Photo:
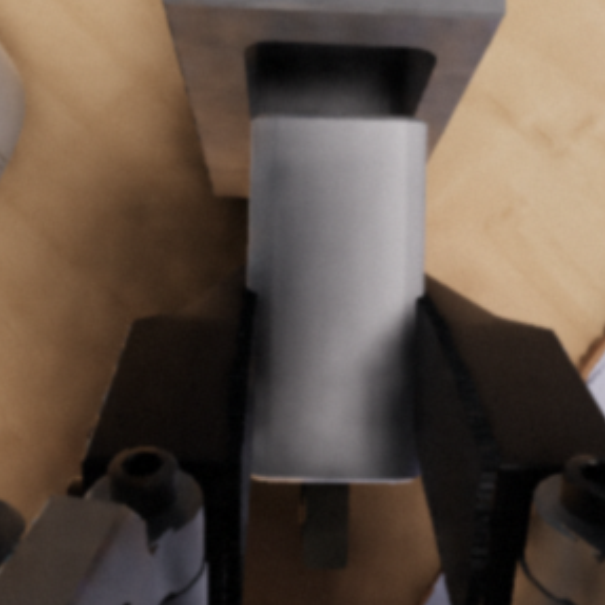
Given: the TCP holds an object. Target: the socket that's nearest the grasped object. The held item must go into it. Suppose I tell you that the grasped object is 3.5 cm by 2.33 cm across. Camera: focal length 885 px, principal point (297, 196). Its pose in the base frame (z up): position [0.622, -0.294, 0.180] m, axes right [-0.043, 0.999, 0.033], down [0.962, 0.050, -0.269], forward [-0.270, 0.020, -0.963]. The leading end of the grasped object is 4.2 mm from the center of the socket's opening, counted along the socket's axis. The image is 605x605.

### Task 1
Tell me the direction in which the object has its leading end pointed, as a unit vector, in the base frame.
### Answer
[-0.97, -0.02, 0.23]
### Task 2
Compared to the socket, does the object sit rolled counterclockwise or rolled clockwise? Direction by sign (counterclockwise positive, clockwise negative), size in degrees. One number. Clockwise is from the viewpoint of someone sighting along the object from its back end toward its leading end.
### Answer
-1
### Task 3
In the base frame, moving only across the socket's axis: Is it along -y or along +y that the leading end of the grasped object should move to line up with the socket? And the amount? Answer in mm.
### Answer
0.0 mm
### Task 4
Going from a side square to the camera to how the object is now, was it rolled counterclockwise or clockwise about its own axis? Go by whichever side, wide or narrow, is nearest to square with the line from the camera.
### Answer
Clockwise
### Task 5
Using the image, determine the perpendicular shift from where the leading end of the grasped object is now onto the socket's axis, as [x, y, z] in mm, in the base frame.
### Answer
[0.0, 0.0, 1.0]
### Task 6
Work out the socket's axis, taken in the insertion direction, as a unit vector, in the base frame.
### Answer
[-1.00, 0.00, 0.00]
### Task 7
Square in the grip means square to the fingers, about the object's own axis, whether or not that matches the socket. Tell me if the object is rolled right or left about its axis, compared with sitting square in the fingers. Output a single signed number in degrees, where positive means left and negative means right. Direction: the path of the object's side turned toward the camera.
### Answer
-1
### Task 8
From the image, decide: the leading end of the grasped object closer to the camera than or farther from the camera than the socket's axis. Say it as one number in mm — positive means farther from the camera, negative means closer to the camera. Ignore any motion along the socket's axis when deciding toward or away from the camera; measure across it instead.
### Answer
1.0
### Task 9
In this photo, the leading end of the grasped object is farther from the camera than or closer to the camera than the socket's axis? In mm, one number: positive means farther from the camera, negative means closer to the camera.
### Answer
1.0
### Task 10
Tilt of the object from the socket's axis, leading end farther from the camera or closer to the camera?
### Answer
Closer
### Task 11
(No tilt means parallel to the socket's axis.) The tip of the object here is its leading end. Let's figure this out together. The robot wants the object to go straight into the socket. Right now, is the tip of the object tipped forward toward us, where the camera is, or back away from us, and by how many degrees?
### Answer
Forward toward us, 13 degrees.
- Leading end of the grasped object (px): (332, 127)
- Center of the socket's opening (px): (333, 98)
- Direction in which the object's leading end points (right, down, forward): [0.02, -1.00, 0.04]
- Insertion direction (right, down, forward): [0.04, -0.96, 0.27]
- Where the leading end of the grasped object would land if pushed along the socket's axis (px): (333, 101)
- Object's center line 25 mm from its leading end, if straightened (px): (326, 294)
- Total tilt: 13°
